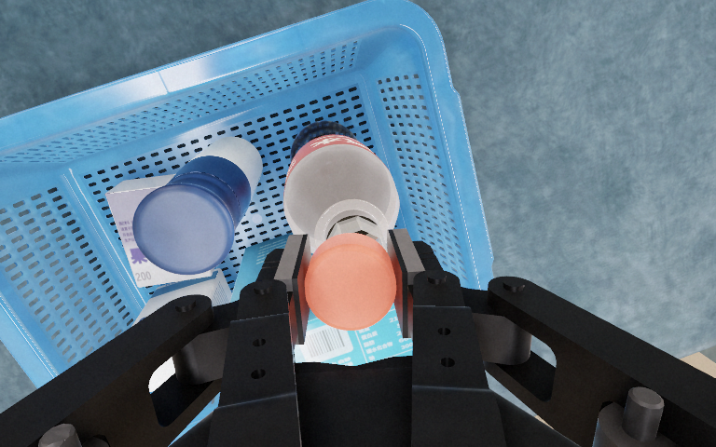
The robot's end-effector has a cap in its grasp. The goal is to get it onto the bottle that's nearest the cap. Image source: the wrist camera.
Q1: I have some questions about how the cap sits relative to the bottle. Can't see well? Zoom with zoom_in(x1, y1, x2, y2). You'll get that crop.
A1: zoom_in(260, 190, 420, 350)
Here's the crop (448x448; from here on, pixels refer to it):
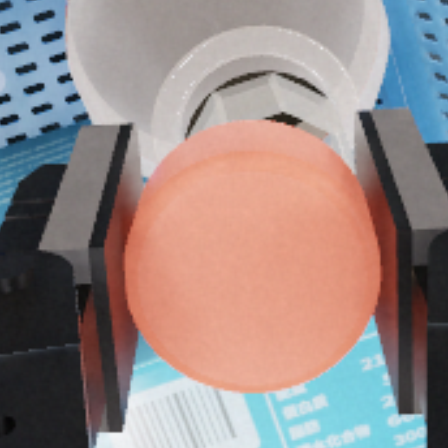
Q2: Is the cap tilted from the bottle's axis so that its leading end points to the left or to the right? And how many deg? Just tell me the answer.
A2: right, 5°
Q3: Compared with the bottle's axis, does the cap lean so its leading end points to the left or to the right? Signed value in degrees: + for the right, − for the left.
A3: 5
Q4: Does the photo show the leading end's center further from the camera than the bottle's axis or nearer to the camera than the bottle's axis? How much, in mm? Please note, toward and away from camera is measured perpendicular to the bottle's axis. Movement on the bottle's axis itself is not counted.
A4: nearer, 1.7 mm
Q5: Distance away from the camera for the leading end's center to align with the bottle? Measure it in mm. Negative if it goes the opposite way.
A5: 1.7
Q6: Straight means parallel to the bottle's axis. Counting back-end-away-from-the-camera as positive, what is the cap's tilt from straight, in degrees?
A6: -7 degrees
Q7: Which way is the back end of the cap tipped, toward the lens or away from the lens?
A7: Toward the lens
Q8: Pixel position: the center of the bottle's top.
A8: (276, 184)
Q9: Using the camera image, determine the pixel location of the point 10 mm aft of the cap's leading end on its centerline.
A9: (252, 258)
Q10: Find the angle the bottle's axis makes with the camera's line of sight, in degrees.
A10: 25°
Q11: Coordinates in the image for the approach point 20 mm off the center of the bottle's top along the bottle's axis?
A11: (297, 250)
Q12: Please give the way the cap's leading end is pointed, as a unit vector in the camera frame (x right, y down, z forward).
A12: [-0.01, -0.24, 0.97]
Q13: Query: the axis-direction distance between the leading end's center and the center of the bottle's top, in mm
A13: 14.4 mm
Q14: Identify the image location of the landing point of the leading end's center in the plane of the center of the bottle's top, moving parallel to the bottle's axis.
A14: (241, 182)
